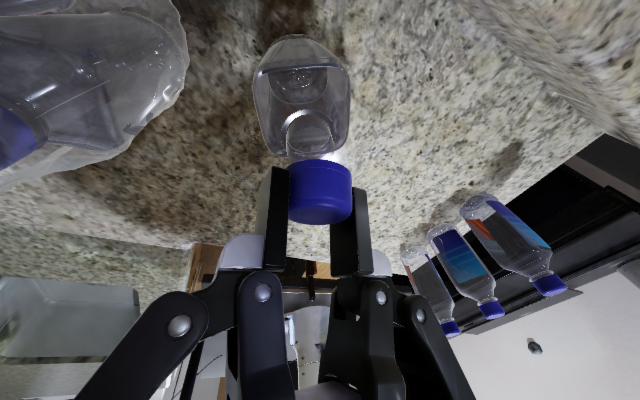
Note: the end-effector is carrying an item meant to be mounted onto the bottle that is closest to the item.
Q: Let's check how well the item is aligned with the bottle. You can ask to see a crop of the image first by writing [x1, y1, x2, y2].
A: [250, 90, 390, 230]
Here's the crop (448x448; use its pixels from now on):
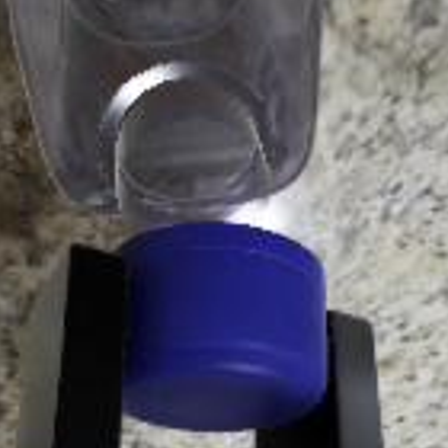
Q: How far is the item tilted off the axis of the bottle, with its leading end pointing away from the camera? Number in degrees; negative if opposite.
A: -23
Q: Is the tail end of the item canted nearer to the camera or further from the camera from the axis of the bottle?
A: further
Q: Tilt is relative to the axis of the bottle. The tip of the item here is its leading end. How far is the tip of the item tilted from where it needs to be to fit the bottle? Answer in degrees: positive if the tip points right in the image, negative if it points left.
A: +10°
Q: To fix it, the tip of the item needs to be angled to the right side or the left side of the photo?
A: It needs to be angled to the left side.
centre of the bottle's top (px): (194, 193)
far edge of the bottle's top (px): (205, 256)
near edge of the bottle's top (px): (181, 120)
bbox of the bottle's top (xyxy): [116, 119, 271, 256]
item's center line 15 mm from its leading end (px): (211, 381)
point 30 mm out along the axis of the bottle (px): (214, 310)
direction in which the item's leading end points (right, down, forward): [0.02, -0.92, 0.39]
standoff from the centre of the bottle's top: 23.8 mm
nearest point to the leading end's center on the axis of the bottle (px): (209, 281)
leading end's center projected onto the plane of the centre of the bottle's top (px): (198, 193)
